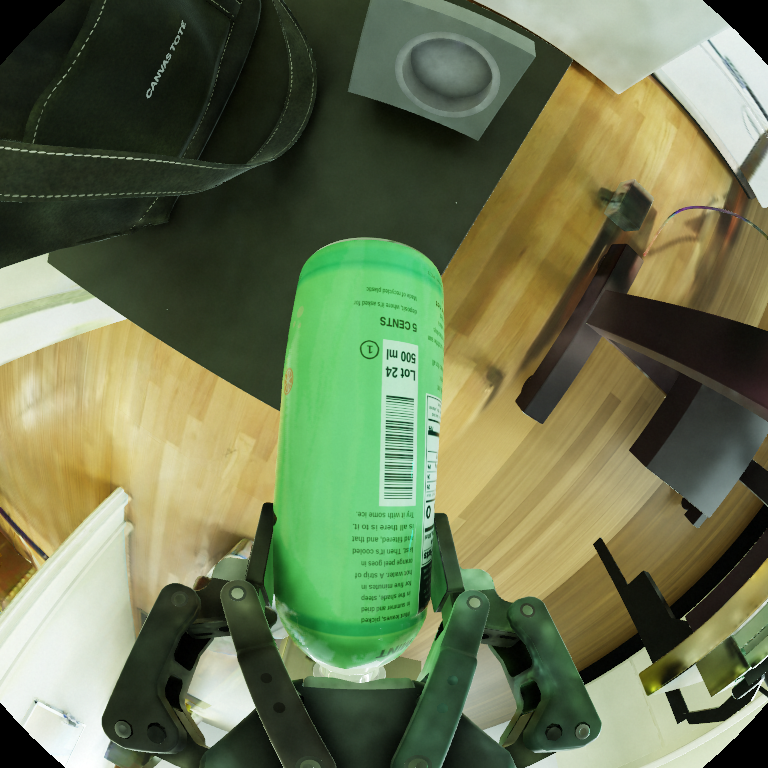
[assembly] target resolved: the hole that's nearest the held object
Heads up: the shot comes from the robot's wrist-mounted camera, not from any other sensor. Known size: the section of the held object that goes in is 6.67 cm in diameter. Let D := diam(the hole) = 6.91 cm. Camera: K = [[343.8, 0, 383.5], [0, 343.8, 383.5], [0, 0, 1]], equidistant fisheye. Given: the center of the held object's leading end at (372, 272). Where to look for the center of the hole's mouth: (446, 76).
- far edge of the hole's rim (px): (432, 108)
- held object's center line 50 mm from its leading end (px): (364, 375)
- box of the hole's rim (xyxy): [402, 38, 492, 111]
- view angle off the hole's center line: 25.7 deg
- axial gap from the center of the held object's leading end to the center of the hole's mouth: 187.9 mm
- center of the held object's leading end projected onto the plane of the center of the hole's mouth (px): (443, 91)
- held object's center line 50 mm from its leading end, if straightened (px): (338, 370)
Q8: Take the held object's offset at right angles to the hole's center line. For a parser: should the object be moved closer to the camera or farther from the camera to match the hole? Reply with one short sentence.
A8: It should be moved closer to the camera.
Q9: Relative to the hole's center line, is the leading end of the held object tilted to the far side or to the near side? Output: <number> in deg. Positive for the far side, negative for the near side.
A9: 2.9
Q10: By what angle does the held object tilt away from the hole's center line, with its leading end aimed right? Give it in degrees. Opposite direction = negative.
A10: -12.7
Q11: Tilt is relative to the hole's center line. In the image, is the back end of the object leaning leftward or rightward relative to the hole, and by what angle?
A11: Rightward, 12.7°
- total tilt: 13.0 deg
